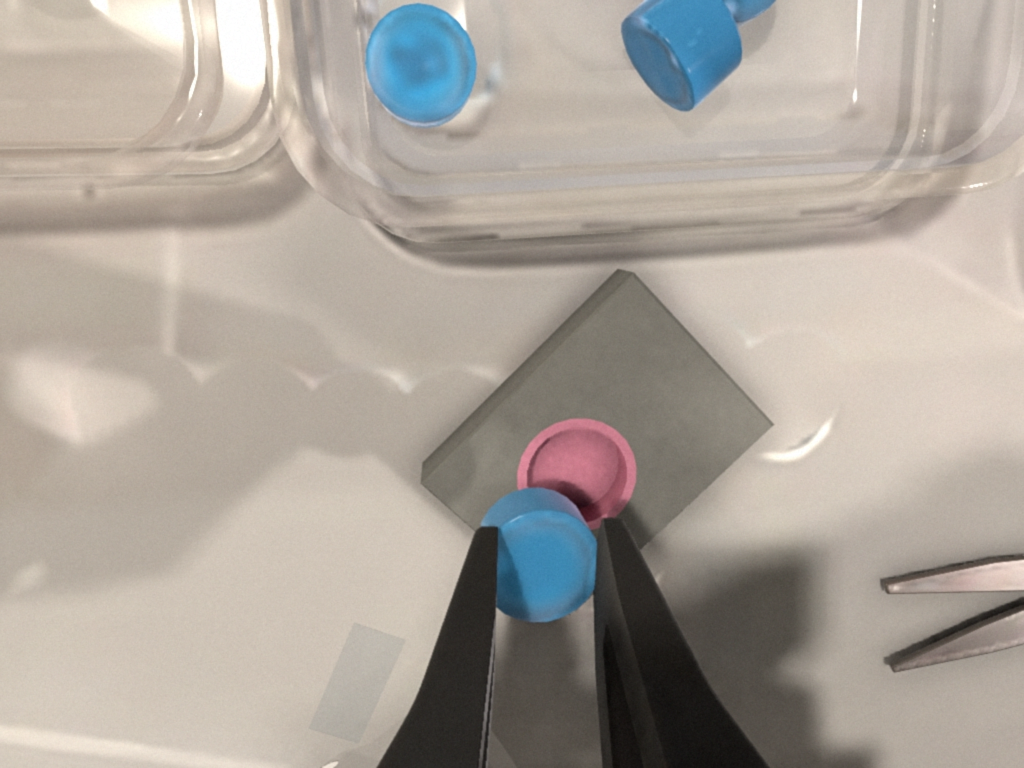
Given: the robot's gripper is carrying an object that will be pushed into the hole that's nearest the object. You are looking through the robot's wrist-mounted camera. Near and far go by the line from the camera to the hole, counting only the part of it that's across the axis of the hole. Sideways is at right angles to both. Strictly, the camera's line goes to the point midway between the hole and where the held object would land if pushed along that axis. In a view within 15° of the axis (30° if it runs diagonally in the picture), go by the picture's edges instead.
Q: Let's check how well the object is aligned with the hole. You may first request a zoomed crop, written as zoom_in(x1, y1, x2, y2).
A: zoom_in(340, 290, 680, 630)
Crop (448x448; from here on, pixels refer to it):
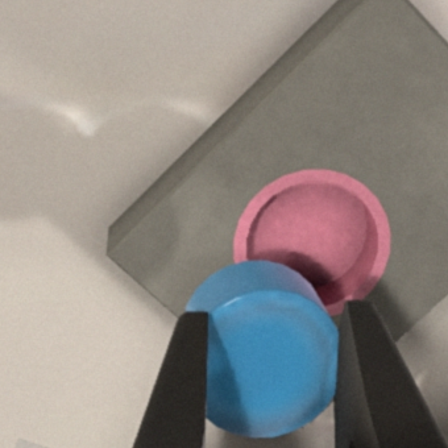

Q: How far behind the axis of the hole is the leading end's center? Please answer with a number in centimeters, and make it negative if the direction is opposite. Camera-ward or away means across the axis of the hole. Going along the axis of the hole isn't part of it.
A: 0.1

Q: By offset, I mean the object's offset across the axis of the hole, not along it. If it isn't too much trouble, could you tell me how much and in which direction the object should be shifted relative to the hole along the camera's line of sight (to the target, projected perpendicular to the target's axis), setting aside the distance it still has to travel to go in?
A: 1 mm toward the camera

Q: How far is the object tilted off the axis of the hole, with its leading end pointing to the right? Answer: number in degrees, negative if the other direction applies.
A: -1

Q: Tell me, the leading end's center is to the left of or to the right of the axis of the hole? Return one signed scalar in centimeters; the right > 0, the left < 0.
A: -1.2

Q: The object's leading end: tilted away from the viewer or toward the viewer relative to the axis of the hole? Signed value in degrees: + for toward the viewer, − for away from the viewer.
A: 0

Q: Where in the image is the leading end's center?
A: (252, 326)

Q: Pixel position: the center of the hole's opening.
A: (312, 246)

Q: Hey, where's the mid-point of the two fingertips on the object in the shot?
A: (272, 330)

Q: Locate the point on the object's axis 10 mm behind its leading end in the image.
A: (263, 361)

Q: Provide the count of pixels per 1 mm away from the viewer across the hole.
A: 6.2

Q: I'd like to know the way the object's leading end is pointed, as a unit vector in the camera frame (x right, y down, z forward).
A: [-0.11, -0.21, 0.97]

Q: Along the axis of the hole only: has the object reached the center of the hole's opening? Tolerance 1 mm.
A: no

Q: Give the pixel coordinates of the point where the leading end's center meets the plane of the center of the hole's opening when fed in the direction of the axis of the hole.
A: (240, 281)
